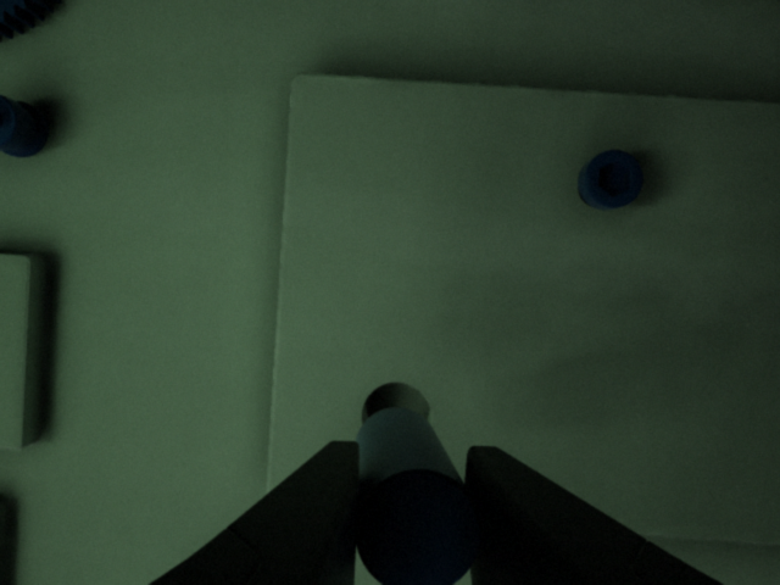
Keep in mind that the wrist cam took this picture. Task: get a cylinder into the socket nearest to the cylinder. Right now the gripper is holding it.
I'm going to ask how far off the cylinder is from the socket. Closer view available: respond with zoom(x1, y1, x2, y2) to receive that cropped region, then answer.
zoom(240, 240, 570, 570)
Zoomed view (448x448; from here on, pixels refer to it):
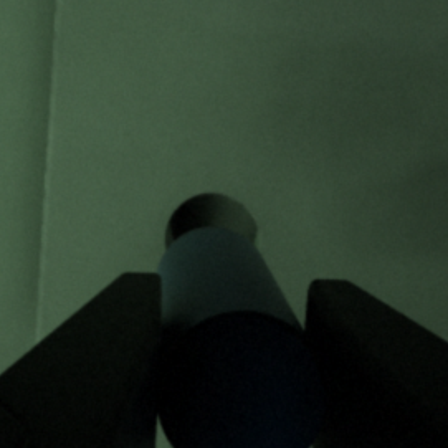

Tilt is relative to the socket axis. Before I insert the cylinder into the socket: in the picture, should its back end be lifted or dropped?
Dropped

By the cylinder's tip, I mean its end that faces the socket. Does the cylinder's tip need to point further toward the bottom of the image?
No

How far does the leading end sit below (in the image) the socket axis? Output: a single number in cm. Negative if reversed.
-0.19

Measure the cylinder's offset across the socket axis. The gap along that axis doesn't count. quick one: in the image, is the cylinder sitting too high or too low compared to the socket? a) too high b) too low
a

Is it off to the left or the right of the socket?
right

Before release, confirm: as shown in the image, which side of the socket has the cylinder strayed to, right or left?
Right

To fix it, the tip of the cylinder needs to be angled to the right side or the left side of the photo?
It needs to be angled to the right side.

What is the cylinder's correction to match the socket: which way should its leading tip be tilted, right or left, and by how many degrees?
Right, 5 degrees

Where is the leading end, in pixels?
(211, 282)

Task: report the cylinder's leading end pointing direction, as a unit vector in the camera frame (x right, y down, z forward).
[-0.05, 0.00, 1.00]

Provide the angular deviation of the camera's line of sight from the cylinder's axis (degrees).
12

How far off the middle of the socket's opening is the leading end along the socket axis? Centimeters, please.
Can't tell exactly from nearly end-on: roughly 2.80 to 4.70 cm. A side view would help.

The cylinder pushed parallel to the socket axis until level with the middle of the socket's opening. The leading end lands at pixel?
(216, 229)
